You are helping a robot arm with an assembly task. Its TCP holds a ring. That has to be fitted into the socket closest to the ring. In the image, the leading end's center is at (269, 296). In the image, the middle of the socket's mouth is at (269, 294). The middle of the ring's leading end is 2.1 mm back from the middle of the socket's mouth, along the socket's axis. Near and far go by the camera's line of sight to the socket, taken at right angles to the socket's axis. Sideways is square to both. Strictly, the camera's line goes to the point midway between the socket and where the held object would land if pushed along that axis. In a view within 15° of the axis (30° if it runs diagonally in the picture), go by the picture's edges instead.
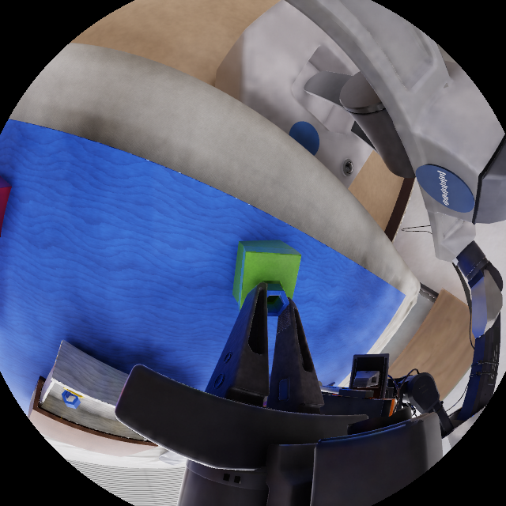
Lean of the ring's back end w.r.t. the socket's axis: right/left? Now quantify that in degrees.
Right, 2.2°

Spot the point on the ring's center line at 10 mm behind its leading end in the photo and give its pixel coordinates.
(272, 302)

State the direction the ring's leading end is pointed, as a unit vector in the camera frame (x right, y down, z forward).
[-0.15, -0.24, 0.96]

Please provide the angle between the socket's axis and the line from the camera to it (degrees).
33.0°

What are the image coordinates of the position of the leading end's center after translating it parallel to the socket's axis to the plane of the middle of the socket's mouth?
(268, 294)

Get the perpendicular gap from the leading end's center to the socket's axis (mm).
1 mm
